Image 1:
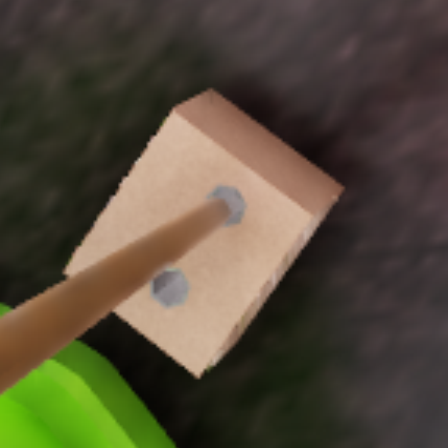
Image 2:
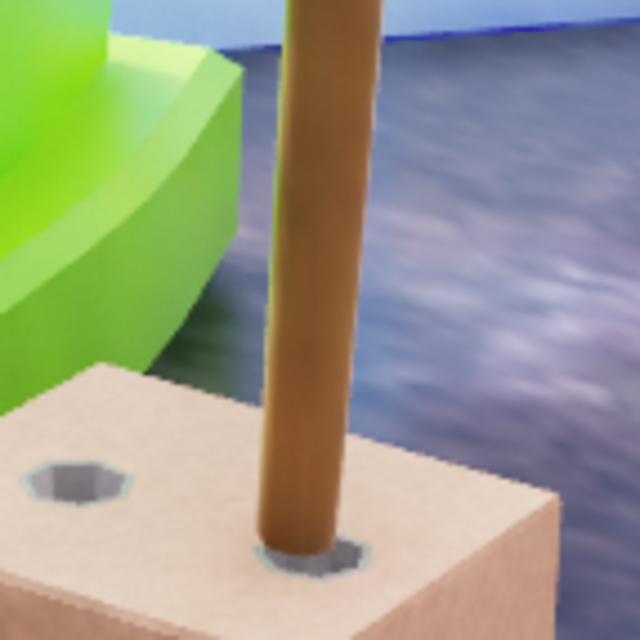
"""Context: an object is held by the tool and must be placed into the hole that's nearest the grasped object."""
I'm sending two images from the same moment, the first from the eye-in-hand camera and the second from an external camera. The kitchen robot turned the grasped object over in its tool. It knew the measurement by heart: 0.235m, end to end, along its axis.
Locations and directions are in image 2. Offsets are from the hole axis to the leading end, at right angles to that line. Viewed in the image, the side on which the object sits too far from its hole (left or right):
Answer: Left

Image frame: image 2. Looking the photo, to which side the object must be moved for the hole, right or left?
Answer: Right

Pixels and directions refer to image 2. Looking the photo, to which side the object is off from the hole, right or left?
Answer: Left

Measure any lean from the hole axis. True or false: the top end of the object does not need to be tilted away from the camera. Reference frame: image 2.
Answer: False

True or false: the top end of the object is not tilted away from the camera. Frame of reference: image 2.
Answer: True

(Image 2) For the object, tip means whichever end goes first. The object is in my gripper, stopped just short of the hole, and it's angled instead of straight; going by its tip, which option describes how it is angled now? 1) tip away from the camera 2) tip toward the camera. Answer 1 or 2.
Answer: 1

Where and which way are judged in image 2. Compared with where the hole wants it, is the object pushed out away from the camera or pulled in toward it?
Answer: Pushed out

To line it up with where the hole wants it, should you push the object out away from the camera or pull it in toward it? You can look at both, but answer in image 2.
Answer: Pull in

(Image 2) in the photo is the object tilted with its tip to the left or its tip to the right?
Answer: left

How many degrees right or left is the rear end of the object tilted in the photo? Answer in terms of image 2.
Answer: 3° right.

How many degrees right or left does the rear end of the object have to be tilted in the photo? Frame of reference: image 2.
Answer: 3° left.
